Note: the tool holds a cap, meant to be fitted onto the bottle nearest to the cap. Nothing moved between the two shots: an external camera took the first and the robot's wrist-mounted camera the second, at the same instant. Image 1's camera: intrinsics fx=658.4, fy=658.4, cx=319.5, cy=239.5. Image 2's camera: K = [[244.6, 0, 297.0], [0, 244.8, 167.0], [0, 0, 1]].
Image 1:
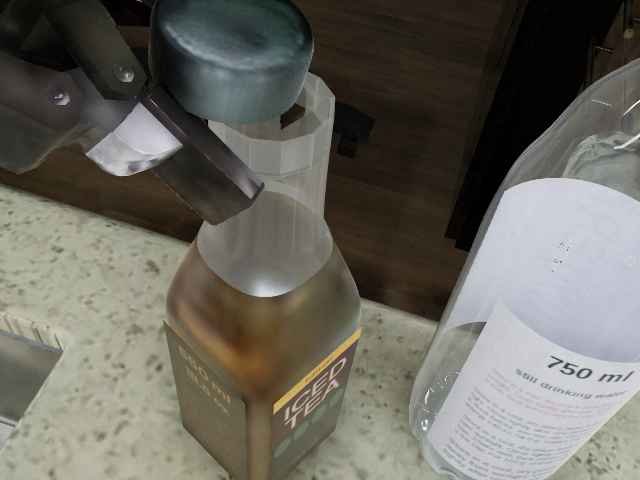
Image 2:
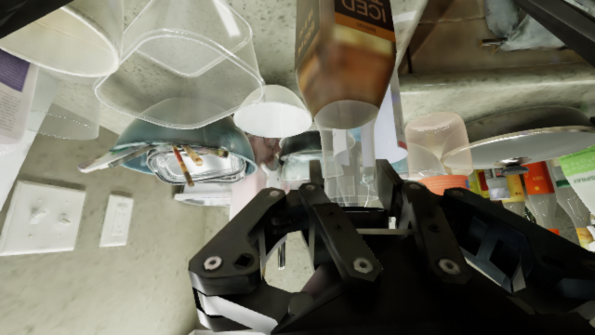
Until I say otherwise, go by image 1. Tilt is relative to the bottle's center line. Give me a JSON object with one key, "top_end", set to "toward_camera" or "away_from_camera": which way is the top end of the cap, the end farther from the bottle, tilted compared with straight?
{"top_end": "toward_camera"}
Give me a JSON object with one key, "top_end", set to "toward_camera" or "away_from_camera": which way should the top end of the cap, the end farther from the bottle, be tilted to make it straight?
{"top_end": "away_from_camera"}
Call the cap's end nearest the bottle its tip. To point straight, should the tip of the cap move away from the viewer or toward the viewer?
toward
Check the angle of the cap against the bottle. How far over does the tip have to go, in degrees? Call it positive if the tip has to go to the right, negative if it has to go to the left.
+9°
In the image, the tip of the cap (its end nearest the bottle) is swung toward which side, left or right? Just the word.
left
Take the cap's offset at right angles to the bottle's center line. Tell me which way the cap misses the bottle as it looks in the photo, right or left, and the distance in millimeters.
Left, 12 millimeters
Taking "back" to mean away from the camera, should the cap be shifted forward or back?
forward
